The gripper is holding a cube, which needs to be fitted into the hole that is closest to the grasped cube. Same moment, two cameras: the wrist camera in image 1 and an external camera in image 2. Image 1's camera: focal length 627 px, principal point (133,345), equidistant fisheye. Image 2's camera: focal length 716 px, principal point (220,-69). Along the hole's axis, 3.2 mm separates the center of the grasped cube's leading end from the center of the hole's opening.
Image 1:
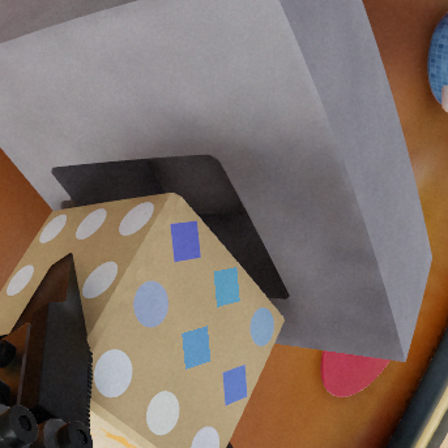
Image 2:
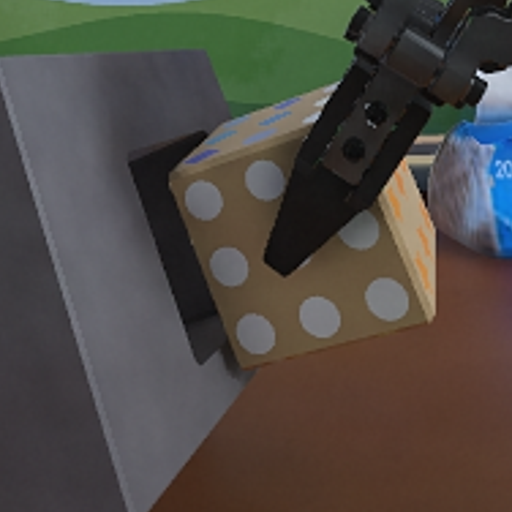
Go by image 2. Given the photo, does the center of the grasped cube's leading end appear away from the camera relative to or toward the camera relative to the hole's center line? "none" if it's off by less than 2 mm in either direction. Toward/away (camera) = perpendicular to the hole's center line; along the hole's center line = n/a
away

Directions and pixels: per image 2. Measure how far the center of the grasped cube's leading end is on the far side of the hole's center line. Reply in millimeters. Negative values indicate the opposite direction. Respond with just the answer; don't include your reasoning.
8.5

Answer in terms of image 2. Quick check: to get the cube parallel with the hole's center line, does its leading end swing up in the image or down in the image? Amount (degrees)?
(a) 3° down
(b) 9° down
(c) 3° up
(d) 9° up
a

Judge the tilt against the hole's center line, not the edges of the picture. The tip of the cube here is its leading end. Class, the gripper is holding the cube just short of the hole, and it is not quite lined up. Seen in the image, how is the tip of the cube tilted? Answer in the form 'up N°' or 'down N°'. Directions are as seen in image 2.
up 3°

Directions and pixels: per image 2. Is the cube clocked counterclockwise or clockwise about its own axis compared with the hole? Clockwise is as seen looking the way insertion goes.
counterclockwise

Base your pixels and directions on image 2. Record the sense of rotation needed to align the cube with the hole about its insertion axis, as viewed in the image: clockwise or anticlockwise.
clockwise

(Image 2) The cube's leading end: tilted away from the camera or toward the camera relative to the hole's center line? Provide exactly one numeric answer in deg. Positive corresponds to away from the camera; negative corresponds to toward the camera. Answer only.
-2
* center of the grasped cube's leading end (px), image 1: (168,259)
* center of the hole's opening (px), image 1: (170,232)
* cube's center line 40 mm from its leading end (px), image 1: (100,382)
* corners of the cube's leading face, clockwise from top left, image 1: (52,207), (179,187), (289,317), (160,309)
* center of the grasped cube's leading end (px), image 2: (227,233)
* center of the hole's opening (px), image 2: (202,230)
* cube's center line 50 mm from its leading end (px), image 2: (387,183)
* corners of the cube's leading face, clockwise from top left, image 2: (161,177), (219,123), (280,277), (237,375)
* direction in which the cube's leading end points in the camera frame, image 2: [-0.88, 0.39, 0.27]
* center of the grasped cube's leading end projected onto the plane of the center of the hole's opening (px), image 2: (218,236)
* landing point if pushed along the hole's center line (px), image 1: (172,251)
